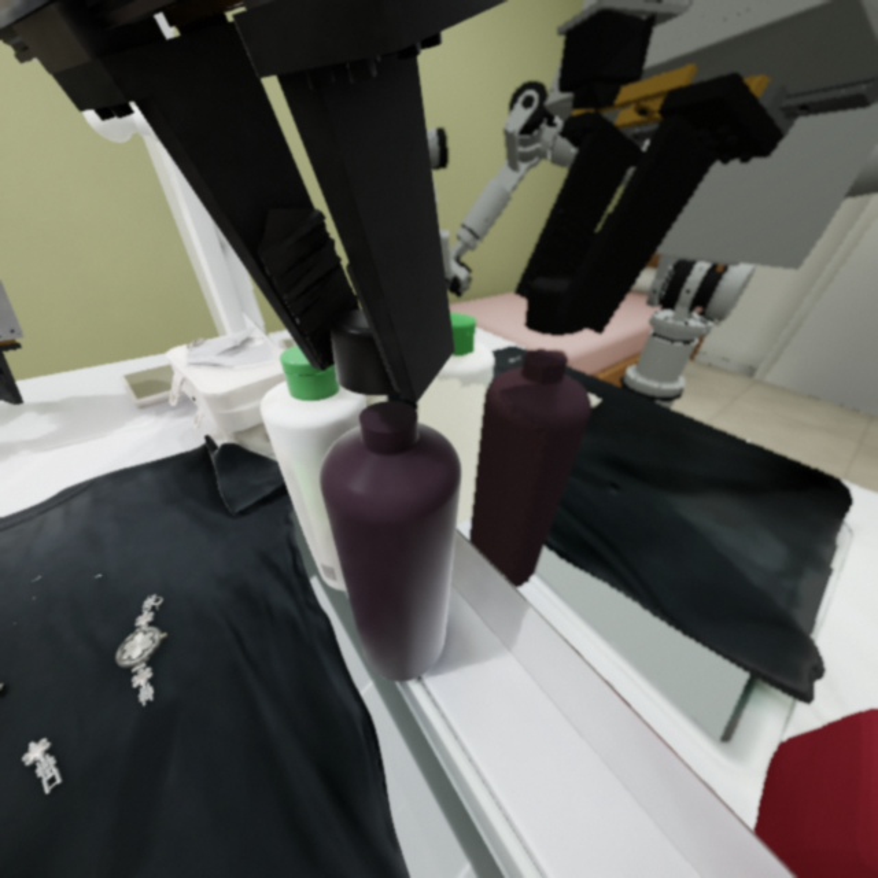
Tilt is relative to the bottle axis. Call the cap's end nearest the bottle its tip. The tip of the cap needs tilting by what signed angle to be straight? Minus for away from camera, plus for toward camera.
-3°
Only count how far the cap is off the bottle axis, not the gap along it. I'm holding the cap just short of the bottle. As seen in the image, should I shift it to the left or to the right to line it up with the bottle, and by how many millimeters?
To the right, 2 mm
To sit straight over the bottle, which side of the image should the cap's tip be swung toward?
Right
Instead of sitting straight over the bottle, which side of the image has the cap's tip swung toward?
Left
